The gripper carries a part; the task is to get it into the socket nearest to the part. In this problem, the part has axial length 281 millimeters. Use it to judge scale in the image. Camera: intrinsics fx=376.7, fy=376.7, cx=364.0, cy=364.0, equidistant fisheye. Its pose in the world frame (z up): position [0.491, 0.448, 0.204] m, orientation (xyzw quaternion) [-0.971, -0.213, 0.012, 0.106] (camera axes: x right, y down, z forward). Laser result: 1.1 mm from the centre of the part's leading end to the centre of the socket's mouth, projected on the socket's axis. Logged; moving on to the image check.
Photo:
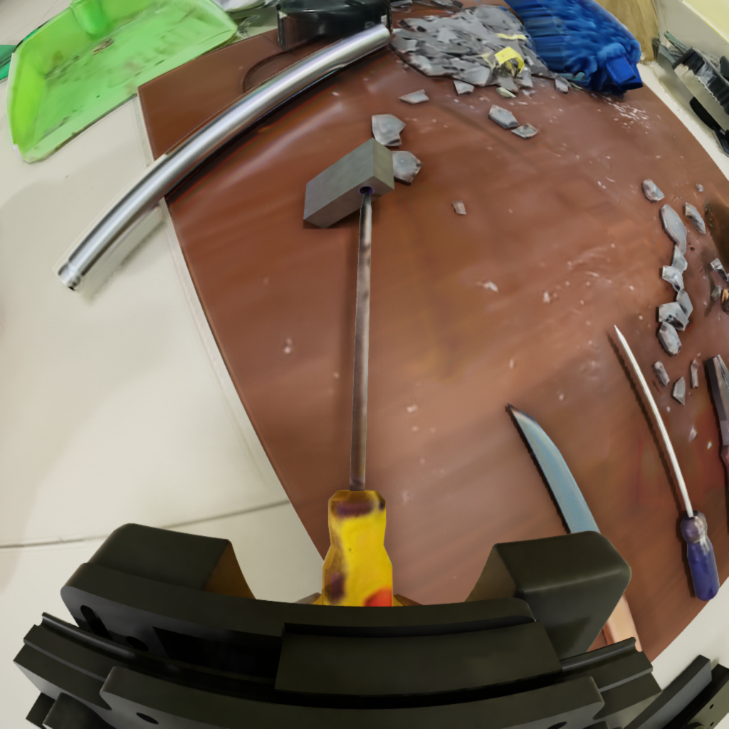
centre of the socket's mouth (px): (366, 190)
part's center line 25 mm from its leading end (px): (366, 229)
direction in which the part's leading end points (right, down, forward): [0.00, -0.96, 0.28]
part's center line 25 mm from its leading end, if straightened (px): (366, 231)
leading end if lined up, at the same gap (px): (366, 192)
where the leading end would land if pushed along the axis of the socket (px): (366, 192)

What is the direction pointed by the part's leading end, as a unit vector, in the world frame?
[-0.41, 0.91, -0.08]

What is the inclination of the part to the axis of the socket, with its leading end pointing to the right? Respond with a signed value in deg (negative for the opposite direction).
+1

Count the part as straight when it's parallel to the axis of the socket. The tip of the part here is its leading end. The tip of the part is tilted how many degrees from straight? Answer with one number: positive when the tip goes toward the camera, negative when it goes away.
-4°

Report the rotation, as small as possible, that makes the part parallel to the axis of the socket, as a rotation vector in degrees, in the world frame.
[4, 2, 1]

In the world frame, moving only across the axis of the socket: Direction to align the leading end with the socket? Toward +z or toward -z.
+z

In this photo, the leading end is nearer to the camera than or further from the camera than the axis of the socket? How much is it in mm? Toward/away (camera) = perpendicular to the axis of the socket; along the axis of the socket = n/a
1.8 mm further

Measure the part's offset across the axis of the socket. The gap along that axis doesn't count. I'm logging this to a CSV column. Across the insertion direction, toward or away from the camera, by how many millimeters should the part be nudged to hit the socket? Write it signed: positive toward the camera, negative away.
1.8
